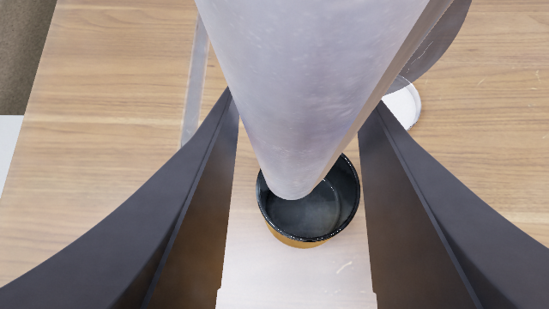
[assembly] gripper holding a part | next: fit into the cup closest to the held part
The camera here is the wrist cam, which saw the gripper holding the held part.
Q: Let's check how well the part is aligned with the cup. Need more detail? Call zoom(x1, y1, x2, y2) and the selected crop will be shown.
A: zoom(160, 39, 430, 309)
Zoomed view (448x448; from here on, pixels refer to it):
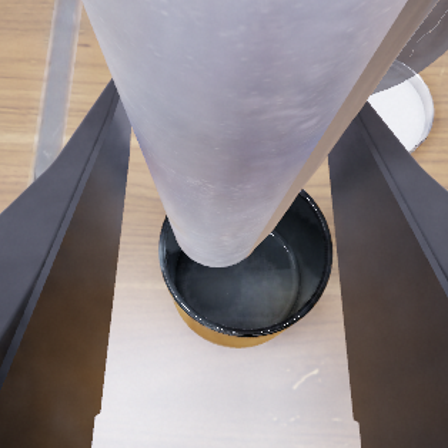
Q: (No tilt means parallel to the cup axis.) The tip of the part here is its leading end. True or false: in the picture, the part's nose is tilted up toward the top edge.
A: True
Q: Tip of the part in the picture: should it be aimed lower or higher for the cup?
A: lower
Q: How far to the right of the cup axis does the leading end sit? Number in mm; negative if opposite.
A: -14.4
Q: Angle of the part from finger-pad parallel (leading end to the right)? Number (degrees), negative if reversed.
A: 0
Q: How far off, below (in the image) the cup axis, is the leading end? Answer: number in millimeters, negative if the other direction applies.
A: -10.8
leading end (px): (217, 223)
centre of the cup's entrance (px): (245, 247)
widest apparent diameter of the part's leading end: 89 px
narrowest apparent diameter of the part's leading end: 86 px
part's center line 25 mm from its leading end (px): (218, 214)
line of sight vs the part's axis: 9°
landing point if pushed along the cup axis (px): (217, 227)
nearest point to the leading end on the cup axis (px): (246, 243)
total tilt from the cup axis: 6°
